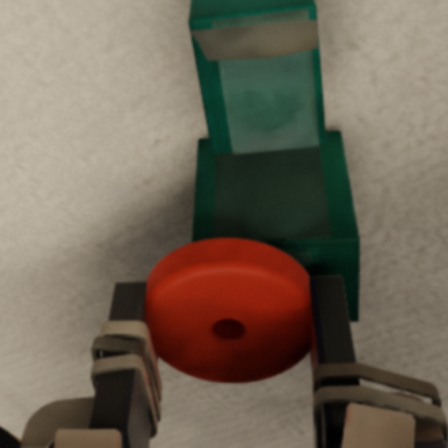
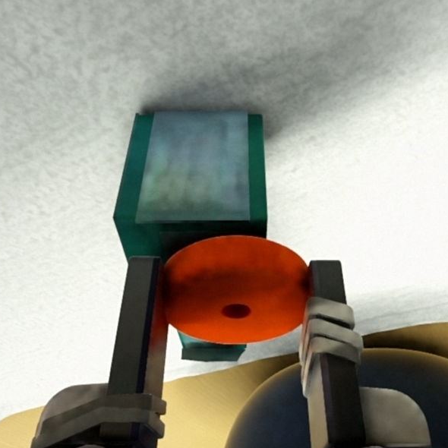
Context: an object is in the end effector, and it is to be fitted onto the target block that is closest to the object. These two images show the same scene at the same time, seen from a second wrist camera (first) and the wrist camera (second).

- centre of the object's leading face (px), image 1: (229, 296)
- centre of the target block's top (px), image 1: (277, 289)
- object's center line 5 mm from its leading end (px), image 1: (229, 314)
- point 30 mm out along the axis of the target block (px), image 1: (284, 411)
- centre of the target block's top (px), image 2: (194, 254)
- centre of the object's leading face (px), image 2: (236, 278)
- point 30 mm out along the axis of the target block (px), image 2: (185, 373)
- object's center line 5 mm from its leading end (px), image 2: (236, 295)
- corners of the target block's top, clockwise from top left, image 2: (112, 220), (267, 219), (264, 283), (133, 284)
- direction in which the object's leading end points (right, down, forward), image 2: [-0.02, -0.77, 0.64]
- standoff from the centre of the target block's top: 4.5 mm
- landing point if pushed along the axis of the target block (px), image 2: (236, 262)
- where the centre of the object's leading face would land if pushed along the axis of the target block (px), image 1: (229, 280)

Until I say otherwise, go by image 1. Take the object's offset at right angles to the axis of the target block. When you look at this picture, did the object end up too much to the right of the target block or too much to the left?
left

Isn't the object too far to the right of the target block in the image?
No

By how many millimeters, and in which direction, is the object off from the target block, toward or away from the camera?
3.2 mm toward the camera

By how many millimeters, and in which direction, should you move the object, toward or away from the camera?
3.2 mm away from the camera

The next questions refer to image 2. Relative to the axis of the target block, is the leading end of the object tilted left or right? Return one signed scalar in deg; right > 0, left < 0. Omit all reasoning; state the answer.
-1

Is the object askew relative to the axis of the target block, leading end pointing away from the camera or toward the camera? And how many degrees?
0 degrees

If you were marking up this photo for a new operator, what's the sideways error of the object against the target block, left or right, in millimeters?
Right, 10.3 mm

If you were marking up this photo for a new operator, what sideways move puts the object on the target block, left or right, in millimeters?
Left, 10.3 mm
